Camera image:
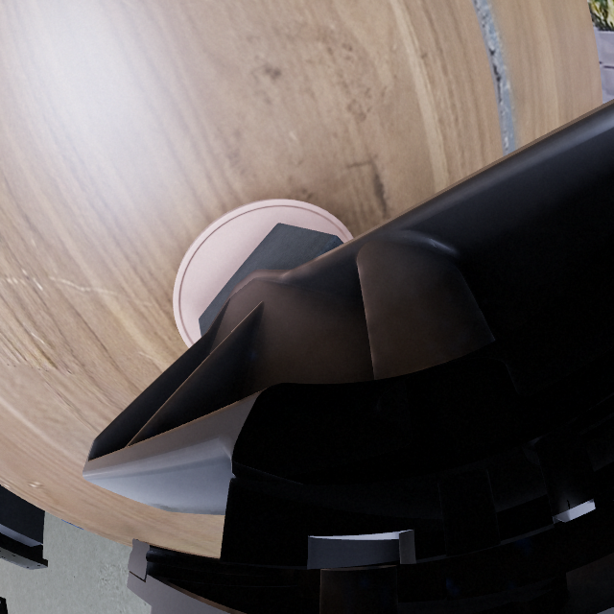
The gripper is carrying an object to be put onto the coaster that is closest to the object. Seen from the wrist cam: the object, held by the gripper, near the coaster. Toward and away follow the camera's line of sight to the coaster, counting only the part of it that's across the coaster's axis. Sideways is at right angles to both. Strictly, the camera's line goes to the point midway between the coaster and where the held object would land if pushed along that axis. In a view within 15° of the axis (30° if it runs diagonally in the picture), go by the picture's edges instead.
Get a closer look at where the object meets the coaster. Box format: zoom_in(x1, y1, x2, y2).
zoom_in(80, 100, 390, 410)
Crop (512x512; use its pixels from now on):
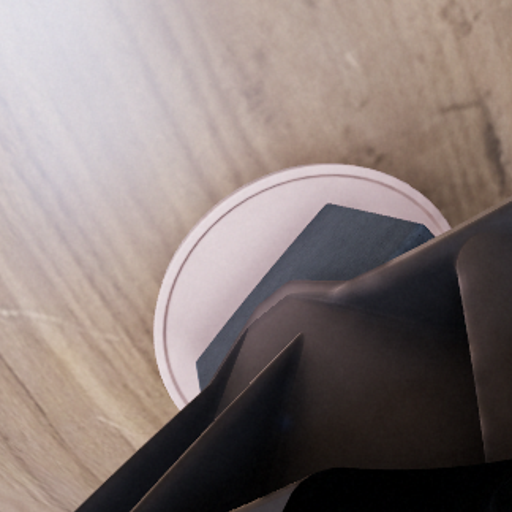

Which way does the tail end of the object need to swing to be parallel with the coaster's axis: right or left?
Left

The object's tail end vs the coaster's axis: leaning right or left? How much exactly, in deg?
5° right

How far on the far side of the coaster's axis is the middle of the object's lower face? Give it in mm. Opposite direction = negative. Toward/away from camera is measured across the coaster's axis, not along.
-0.8

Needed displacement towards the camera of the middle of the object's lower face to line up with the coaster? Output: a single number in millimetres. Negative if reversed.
-0.8

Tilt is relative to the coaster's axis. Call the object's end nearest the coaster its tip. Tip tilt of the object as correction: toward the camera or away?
As correction, the tip should be tilted 9° toward the camera.

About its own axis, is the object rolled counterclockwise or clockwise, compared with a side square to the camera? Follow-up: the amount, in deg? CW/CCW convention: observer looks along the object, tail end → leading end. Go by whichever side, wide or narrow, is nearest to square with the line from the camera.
7° counterclockwise
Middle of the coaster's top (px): x=322, y=330
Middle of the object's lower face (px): x=330, y=339
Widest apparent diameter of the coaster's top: 308 px
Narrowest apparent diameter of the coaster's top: 262 px
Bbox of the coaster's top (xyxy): [164, 173, 458, 451]
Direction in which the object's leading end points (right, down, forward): [-0.38, -0.32, 0.87]
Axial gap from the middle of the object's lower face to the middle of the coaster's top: 7.2 mm
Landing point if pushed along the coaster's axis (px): x=322, y=327
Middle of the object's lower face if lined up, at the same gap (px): x=330, y=342
